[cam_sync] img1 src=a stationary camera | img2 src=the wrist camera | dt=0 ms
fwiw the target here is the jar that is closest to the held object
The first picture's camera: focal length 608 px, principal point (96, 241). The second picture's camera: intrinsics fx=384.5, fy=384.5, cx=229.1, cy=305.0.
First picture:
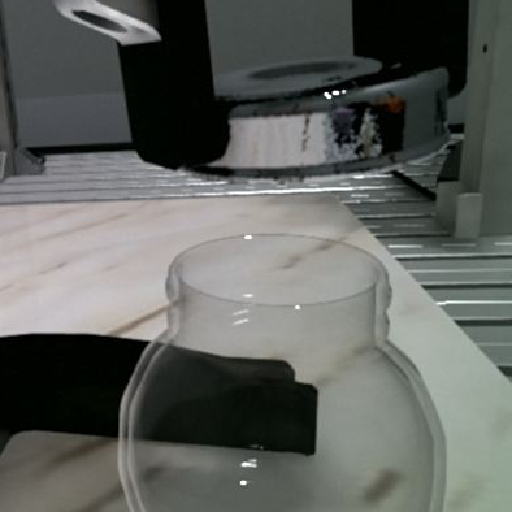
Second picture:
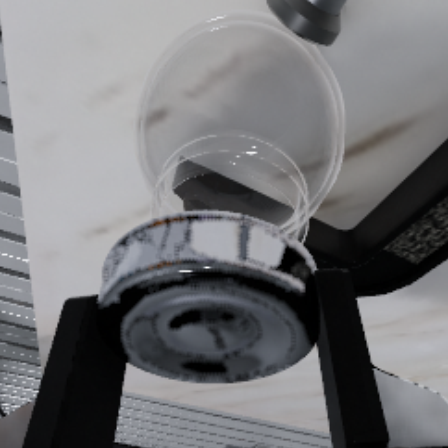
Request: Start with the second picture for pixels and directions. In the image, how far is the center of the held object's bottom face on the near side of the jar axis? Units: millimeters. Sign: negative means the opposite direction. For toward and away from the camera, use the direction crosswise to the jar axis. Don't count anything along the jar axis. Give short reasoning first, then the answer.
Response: The second picture: leading end at (211, 291), jar at (227, 233)
The first picture: leading end at (299, 147), jar at (273, 265)
Let g be the gap along the axis, d the offset away from the second picture's camera, and s the offset to the right in the second picture
s ≈ -2.4 mm
In the second picture it looks 14.6 mm out along the axis: 0.71 g + 0.7 d + 0.01 s = 14.6
In the first picture it looks 23.8 mm out along the axis: 0.94 g + 0.33 d - 0.13 s = 23.8
Solving: g = 27.4 mm, d = -6.9 mm
=> +6.9
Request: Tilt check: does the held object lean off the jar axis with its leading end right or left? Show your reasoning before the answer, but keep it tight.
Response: Leading end at (211, 291)
10 mm back along its center line: (210, 324)
If it were straight, that would be at (206, 325)
The difference has a component of 3.1 px right
At about 4.25 px/mm, that's 3.1 / 4.25 = 0.7 mm
Its rear end leans asin(0.7 / 10) = 4° that way, so its leading end points left
=> left
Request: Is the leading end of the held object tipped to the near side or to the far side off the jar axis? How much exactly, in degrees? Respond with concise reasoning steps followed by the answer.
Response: Leading end at (211, 291)
10 mm back along its center line: (210, 324)
If it were straight, that would be at (206, 325)
The difference has a component of 0.5 px to the near side
At about 2.19 px/mm, that's 0.5 / 2.19 = 0.2 mm
Its rear end leans asin(0.2 / 10) = 1° that way, so its leading end points to the far side
=> 1 degree to the far side
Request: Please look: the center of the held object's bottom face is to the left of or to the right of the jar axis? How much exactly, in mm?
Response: 2.4 mm left
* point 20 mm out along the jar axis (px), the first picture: (274, 178)
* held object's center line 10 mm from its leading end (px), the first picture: (297, 97)
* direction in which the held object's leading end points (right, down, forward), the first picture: [0.15, 0.93, 0.33]
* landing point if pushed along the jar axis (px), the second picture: (221, 215)
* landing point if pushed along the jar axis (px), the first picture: (296, 274)
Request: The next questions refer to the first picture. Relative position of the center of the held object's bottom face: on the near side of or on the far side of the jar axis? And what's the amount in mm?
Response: 5.4 mm to the near side
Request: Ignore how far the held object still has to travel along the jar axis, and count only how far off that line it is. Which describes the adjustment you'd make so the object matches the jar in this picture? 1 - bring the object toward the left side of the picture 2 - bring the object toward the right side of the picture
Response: 1
